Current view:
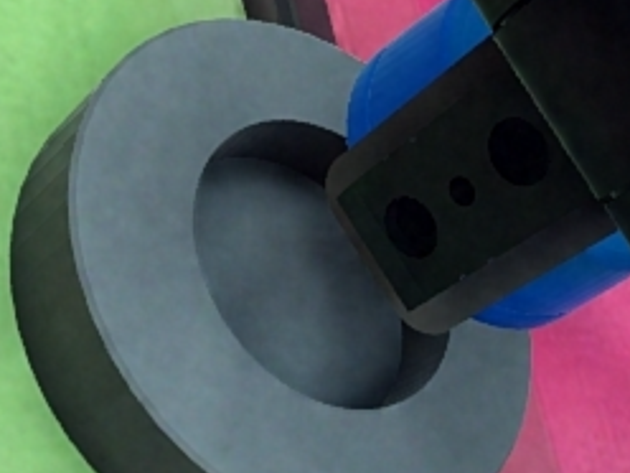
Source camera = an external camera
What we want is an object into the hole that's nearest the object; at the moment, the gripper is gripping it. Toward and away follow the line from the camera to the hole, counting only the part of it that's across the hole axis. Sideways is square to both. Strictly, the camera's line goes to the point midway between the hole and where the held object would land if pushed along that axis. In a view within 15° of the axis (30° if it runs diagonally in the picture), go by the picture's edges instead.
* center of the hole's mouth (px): (331, 260)
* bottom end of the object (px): (470, 185)
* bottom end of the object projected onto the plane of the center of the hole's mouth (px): (356, 262)
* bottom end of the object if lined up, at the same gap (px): (445, 181)
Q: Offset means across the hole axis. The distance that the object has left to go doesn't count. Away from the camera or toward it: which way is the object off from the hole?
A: away
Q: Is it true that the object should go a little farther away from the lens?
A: No
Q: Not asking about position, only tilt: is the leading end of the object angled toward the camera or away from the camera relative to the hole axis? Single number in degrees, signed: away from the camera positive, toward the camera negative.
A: 0
